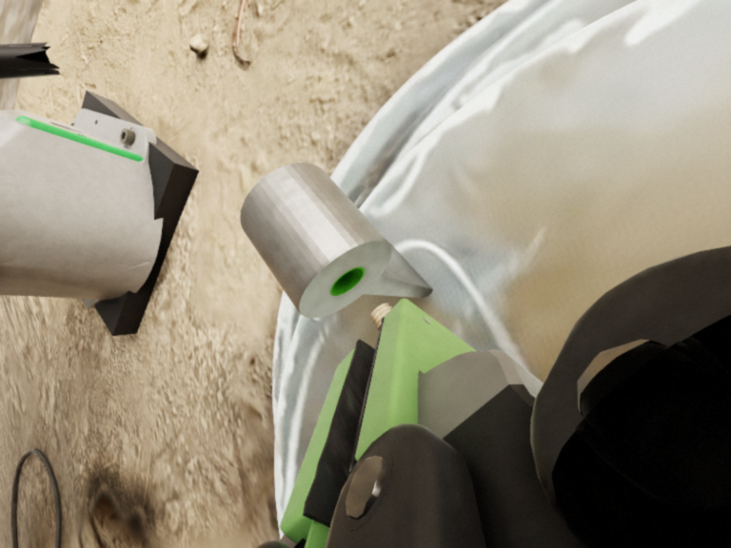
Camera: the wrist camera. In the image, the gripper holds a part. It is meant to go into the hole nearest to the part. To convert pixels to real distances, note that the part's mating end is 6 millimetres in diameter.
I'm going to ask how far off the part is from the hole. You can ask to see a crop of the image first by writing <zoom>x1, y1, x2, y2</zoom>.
<zoom>310, 260, 410, 360</zoom>
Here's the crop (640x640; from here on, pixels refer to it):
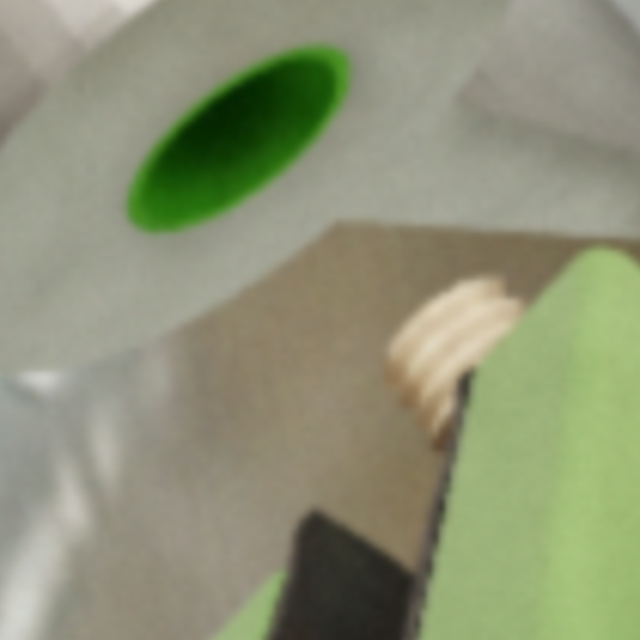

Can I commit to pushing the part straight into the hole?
No. Tilt the part's rear end 3° away from the viewer, pivoting on its leading end. Shift the part 1.6 mm to the left and 4.5 mm toward the viewer. Then slide it straight in.

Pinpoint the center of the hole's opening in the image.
x=240, y=141

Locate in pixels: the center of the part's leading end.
x=441, y=323

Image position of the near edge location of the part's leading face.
x=424, y=300

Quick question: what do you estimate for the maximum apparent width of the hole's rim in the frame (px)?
238

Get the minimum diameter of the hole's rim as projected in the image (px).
94

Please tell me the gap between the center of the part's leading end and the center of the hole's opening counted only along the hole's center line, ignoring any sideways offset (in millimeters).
8.7

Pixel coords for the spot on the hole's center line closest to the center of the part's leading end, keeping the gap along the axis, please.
x=383, y=322

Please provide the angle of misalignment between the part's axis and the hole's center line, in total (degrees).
3
